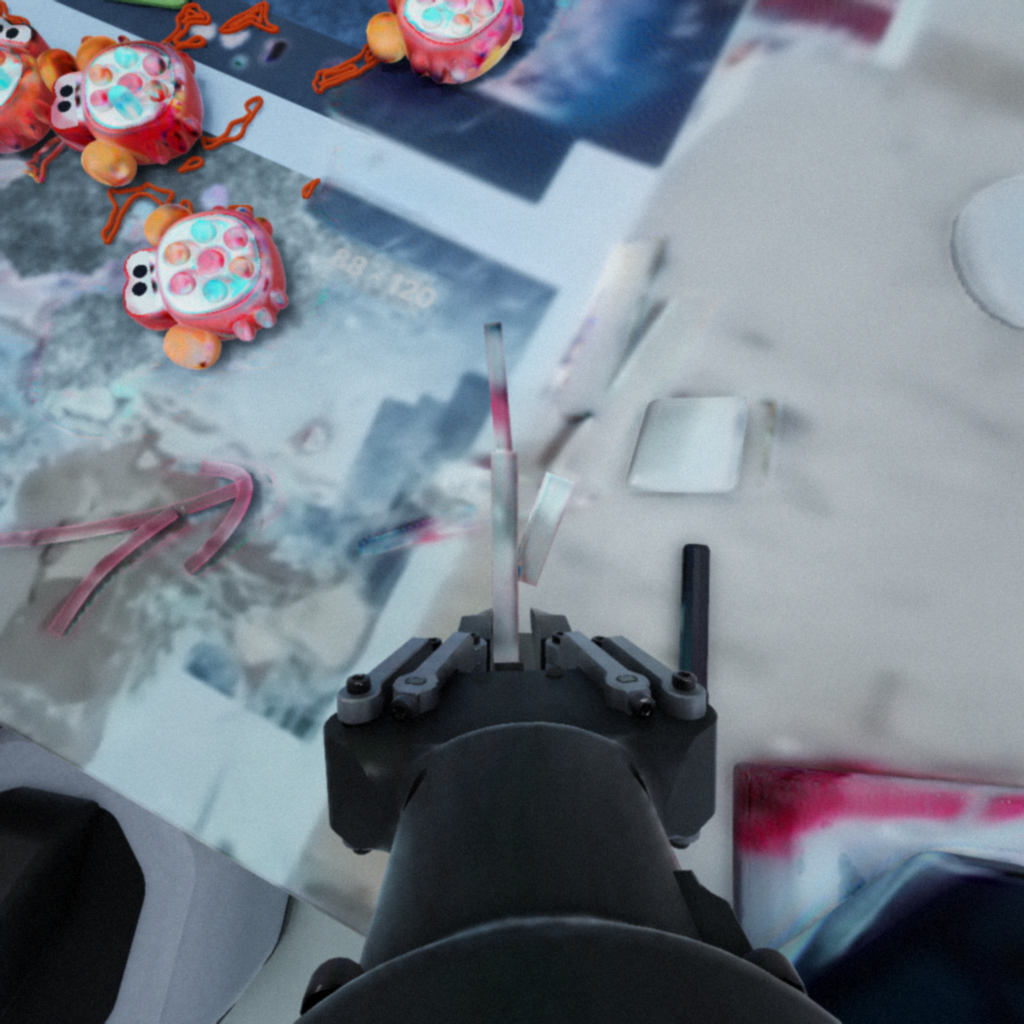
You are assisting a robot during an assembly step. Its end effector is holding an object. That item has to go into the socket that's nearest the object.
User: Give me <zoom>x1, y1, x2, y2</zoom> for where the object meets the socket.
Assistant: <zoom>440, 550, 570, 680</zoom>
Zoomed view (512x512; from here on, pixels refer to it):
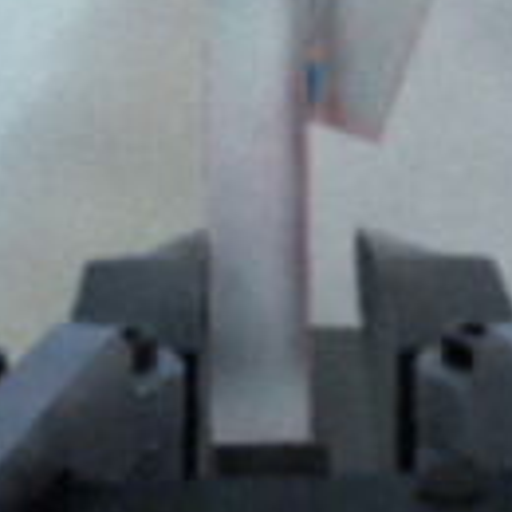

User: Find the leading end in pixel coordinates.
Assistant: (258, 427)

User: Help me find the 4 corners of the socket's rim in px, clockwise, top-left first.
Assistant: (215, 443), (327, 445), (333, 493), (216, 491)

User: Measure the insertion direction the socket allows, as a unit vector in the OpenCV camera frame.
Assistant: [-0.05, 0.97, 0.24]

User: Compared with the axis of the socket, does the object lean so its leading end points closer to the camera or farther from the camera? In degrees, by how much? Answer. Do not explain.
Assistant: Closer, 4°

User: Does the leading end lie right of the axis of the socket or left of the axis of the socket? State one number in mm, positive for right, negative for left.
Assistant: -1.9

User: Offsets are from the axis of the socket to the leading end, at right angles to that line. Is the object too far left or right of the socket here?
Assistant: left

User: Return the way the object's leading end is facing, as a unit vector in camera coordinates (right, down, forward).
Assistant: [0.02, 0.98, 0.18]

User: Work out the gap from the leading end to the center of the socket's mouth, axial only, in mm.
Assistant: 5.5 mm

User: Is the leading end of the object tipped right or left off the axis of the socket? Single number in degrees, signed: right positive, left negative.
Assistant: 4

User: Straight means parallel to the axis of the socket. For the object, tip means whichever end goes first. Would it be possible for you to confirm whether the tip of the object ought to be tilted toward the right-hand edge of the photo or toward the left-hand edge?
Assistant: It ought to be tilted toward the left-hand edge.

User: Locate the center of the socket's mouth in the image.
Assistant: (273, 468)

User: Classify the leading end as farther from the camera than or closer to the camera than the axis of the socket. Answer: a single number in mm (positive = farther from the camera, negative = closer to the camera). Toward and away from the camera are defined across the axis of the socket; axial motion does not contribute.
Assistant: -0.5

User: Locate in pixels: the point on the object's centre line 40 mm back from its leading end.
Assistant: (249, 90)

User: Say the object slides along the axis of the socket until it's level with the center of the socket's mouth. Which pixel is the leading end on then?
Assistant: (256, 469)
